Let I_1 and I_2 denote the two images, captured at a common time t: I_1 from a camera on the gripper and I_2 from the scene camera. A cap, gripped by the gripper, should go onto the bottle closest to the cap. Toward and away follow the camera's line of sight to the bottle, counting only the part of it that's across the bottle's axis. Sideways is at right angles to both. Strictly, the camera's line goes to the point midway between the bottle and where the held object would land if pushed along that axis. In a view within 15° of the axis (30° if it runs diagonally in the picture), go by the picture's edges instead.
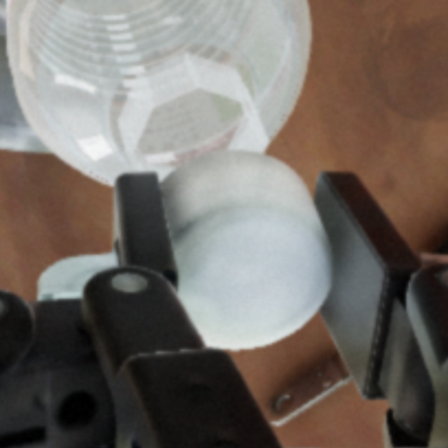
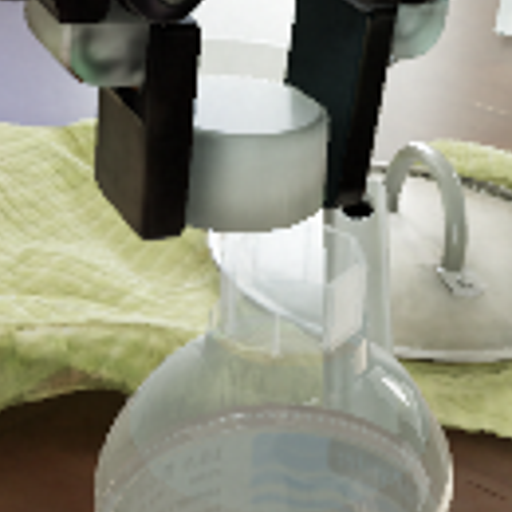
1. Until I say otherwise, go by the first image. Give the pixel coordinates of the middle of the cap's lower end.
[226, 225]

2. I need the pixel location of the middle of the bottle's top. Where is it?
[197, 147]

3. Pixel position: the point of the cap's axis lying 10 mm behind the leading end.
[236, 257]

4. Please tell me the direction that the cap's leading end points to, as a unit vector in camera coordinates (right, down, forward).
[-0.01, -0.52, 0.85]

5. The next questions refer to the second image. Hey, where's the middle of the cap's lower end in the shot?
[234, 195]

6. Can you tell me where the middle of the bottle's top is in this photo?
[294, 252]

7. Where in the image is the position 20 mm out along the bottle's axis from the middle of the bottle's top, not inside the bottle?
[301, 145]

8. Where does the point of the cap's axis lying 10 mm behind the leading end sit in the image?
[237, 141]

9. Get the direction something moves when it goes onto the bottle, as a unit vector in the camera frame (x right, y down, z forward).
[-0.14, 0.90, 0.42]

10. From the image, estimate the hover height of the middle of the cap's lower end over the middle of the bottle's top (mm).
6

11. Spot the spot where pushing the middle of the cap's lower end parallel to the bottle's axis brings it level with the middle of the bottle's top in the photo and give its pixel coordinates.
[233, 227]

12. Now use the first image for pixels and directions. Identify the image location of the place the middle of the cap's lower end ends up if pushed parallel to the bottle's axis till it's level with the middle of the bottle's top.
[220, 208]

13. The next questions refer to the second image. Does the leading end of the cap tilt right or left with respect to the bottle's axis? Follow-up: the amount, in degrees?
0.8 degrees left

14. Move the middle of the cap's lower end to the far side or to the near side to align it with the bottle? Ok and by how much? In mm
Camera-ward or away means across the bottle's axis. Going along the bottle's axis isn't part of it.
8 mm to the near side

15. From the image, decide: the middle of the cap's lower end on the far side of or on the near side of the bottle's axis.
Far side

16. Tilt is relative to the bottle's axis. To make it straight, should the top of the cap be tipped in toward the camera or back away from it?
It should be tipped 2.6 degrees in toward the camera.

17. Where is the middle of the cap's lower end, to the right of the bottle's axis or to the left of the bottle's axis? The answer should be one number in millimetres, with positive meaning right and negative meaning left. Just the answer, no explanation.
-10

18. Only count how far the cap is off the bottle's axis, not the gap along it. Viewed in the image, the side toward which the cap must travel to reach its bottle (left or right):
Right
